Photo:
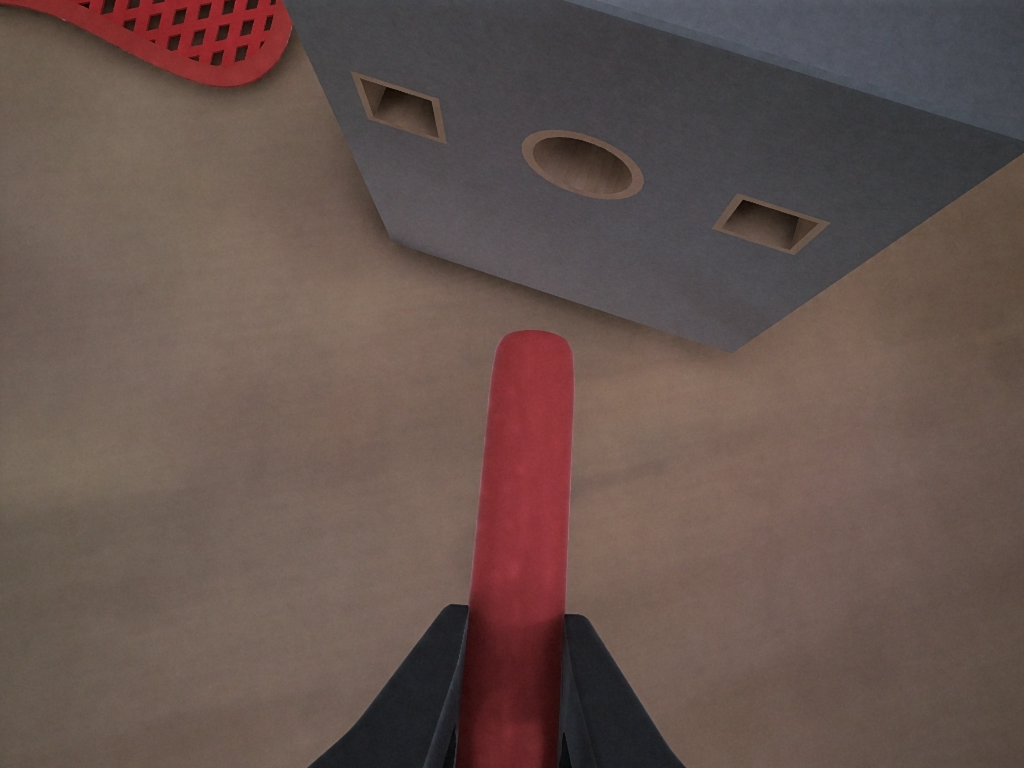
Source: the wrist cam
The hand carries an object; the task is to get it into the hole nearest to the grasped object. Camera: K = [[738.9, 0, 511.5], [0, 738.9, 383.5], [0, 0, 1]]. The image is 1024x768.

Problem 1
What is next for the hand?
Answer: Tilt the object's tail end 14° to the left and 12° further from the camera, pivoting on its leading end. Move the object 2.0 mm to the left and 5.8 mm nearer to the camera. Then push it straight in.

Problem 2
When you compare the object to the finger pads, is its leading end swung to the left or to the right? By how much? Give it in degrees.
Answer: 0°

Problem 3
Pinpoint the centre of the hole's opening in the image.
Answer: (581, 167)

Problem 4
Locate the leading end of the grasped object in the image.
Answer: (535, 343)

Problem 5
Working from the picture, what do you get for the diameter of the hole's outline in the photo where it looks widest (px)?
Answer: 104

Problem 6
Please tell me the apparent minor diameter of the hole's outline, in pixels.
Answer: 48

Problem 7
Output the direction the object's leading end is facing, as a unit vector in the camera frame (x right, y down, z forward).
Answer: [0.07, -0.94, 0.34]

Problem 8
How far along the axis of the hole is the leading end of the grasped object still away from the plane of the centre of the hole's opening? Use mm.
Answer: 27.8 mm

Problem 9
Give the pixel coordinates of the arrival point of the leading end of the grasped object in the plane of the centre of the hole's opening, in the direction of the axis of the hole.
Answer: (588, 186)
